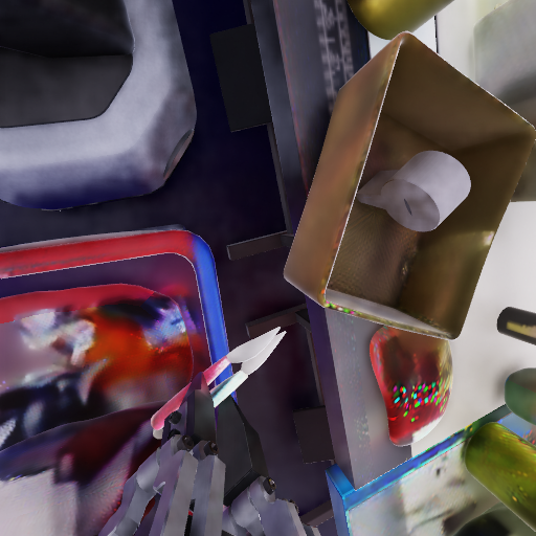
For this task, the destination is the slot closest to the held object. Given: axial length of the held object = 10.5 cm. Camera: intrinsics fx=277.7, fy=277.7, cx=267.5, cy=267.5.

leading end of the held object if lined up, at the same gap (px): (283, 329)
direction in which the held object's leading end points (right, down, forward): [0.74, -0.66, -0.13]
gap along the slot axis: 106.5 mm

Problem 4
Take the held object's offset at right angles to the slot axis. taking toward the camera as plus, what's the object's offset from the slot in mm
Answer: -4.6 mm

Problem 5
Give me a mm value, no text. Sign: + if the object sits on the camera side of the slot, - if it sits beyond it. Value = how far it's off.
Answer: -4.6
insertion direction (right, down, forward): [0.72, -0.68, 0.14]
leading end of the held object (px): (283, 329)

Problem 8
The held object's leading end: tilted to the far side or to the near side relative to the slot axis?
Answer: near side
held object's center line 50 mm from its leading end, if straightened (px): (218, 393)
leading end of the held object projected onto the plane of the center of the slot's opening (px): (404, 210)
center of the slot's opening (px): (408, 207)
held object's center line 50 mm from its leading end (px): (220, 381)
